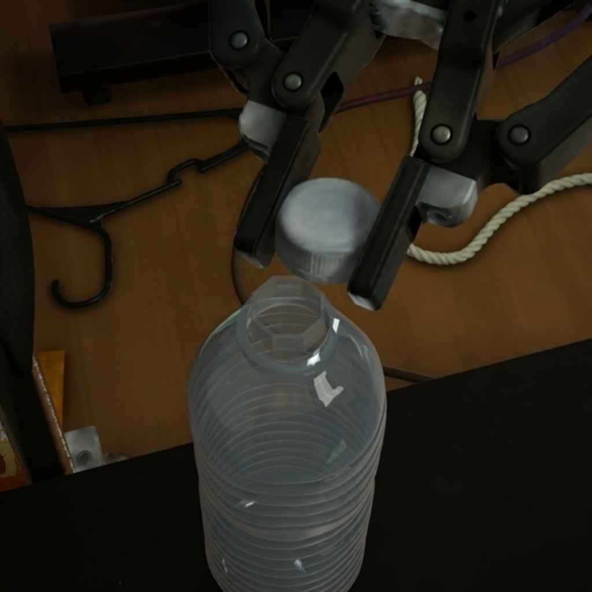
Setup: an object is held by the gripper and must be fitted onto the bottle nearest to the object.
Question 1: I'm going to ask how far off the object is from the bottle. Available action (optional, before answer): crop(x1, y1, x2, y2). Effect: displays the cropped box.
crop(190, 100, 470, 380)
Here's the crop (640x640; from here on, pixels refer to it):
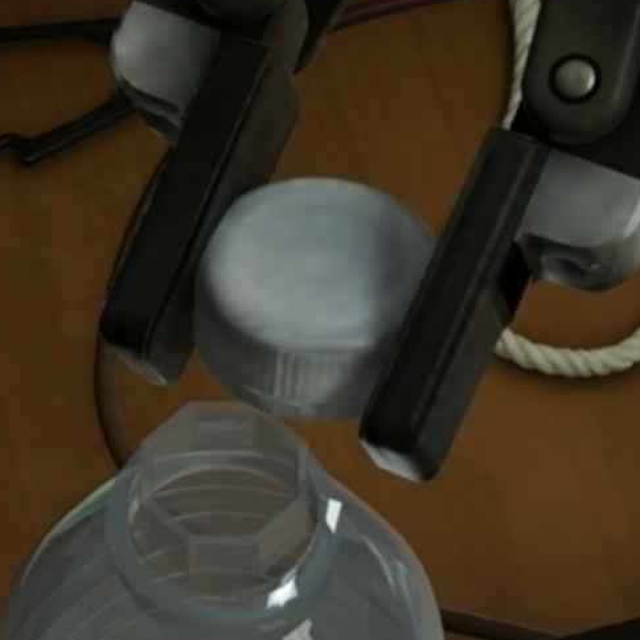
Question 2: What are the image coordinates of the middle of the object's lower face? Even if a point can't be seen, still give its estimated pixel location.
[315, 330]
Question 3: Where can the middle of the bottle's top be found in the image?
[224, 472]
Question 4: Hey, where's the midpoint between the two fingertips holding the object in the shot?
[262, 408]
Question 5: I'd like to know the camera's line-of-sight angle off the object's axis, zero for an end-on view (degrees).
43
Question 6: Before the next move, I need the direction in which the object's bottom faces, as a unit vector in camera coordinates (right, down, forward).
[-0.04, 0.64, 0.77]
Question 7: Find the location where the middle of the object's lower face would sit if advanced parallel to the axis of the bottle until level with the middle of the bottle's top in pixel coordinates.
[305, 491]
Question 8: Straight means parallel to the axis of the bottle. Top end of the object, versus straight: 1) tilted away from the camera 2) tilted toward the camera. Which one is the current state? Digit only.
1
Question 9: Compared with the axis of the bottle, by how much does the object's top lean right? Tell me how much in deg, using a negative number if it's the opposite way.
1
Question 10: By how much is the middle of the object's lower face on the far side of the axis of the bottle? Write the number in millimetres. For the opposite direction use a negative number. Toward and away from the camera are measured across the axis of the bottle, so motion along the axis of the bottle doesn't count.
-2
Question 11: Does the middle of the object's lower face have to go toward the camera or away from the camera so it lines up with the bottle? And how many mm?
2 mm away
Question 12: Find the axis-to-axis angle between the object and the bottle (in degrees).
7
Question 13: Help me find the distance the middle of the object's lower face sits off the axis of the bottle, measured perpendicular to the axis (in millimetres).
11
